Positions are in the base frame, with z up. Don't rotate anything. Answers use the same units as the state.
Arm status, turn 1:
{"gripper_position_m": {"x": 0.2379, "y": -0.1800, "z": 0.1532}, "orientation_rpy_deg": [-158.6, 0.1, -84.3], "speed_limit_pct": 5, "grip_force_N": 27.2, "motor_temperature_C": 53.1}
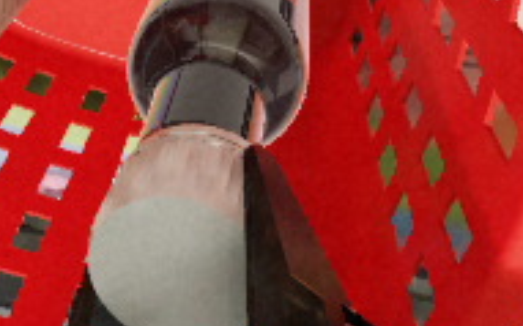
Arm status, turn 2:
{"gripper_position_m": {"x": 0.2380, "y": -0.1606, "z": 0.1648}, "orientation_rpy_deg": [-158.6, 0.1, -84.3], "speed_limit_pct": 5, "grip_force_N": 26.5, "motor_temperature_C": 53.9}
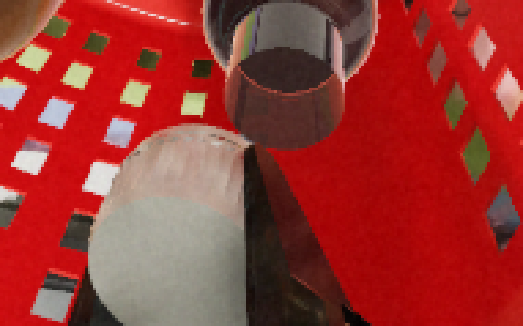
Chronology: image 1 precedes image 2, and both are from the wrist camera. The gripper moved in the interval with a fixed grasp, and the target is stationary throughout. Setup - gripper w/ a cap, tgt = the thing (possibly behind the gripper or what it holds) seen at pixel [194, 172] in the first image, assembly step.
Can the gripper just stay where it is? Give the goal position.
{"x": 0.2380, "y": -0.1606, "z": 0.1648}

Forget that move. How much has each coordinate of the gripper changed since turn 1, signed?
{"x": 0.0001, "y": 0.0194, "z": 0.0116}
